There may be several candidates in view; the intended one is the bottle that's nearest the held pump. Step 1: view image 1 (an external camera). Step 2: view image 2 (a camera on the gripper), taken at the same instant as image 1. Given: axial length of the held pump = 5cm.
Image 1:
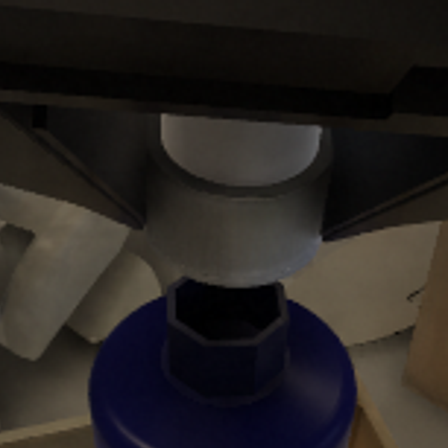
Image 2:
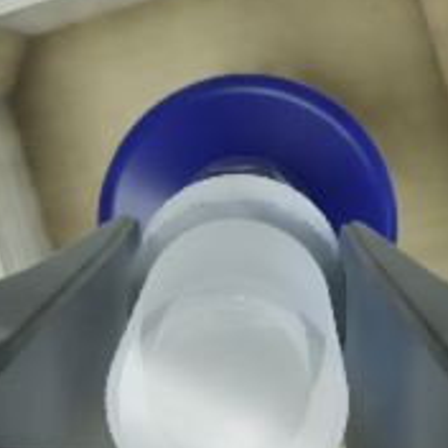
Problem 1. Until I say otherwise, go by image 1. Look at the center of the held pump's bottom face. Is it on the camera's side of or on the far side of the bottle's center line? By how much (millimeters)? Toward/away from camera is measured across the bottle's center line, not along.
2.9 mm to the camera's side
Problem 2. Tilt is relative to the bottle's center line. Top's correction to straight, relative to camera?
4.8° away from the camera.
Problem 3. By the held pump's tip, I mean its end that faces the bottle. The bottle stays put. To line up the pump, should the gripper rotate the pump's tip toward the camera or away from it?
Rotate the tip 4.8° toward the camera.
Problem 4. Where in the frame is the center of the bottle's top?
x=227, y=302
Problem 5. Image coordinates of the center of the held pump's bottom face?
x=234, y=222
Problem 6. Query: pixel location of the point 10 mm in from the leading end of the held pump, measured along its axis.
x=237, y=172
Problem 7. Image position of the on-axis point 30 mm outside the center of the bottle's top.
x=232, y=157
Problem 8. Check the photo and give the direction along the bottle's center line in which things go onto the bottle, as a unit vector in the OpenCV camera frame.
[-0.09, 0.73, 0.67]
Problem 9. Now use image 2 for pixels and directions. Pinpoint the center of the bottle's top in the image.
x=241, y=240
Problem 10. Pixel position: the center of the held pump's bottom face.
x=239, y=279
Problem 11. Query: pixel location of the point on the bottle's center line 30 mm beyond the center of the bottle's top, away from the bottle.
x=231, y=267
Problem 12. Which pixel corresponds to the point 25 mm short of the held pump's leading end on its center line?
x=233, y=331
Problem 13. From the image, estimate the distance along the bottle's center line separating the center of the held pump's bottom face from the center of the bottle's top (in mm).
20.0
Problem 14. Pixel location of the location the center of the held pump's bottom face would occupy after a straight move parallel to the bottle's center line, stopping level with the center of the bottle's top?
x=244, y=259
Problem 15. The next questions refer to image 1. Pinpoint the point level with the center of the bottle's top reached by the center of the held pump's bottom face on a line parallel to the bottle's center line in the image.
x=230, y=314
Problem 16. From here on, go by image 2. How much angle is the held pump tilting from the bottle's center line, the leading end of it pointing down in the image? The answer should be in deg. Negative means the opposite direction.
-4.9
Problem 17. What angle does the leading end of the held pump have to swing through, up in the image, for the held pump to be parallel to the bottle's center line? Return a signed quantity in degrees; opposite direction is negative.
-4.9
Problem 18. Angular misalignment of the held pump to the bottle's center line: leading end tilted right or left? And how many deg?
1.1° left
